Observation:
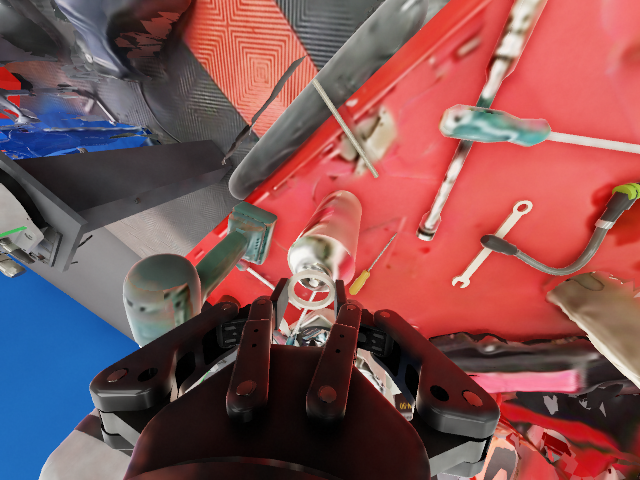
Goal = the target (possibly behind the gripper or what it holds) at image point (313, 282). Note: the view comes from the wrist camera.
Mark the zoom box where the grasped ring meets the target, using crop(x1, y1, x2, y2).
crop(260, 220, 360, 320)
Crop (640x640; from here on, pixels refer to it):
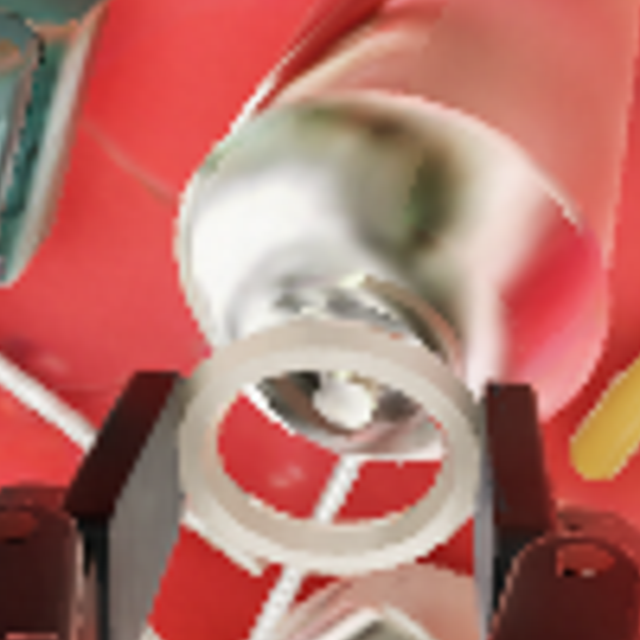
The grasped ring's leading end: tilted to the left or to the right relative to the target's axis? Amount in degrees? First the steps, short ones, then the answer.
Leading end at (331, 435)
10 mm back along its center line: (324, 494)
If it were straight, that would be at (310, 492)
The difference has a component of 13.4 px to the right
At about 8.23 px/mm, that's 13.4 / 8.23 = 1.6 mm
Its rear end leans asin(1.6 / 10) = 9° that way, so its leading end points to the left
Answer: 9° left
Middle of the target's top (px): (343, 403)
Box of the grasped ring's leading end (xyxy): [177, 314, 486, 544]
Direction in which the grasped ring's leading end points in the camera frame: [0.05, -0.50, 0.86]
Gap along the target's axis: 5.8 mm
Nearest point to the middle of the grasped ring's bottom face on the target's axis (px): (331, 433)
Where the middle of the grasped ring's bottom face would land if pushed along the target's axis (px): (343, 405)
